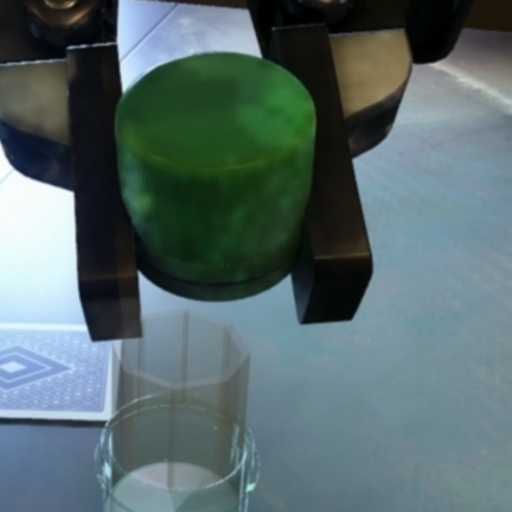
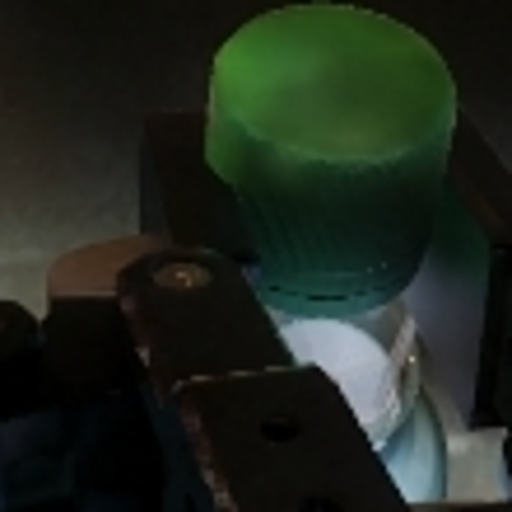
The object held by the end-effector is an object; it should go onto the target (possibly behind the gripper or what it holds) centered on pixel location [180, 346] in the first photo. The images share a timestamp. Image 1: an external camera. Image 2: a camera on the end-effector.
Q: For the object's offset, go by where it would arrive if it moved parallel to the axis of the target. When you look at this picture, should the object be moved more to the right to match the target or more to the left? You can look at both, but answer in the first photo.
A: left

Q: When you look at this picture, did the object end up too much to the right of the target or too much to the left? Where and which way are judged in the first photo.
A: right

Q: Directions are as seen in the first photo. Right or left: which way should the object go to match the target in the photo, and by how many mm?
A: Left, 4.3 mm

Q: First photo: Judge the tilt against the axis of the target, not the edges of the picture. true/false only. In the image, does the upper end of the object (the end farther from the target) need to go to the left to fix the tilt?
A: false

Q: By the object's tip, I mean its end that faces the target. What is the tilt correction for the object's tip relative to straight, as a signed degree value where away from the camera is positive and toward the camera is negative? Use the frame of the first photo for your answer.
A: -17°

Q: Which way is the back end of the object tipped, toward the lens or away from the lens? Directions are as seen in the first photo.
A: Toward the lens

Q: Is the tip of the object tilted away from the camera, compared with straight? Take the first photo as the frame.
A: Yes
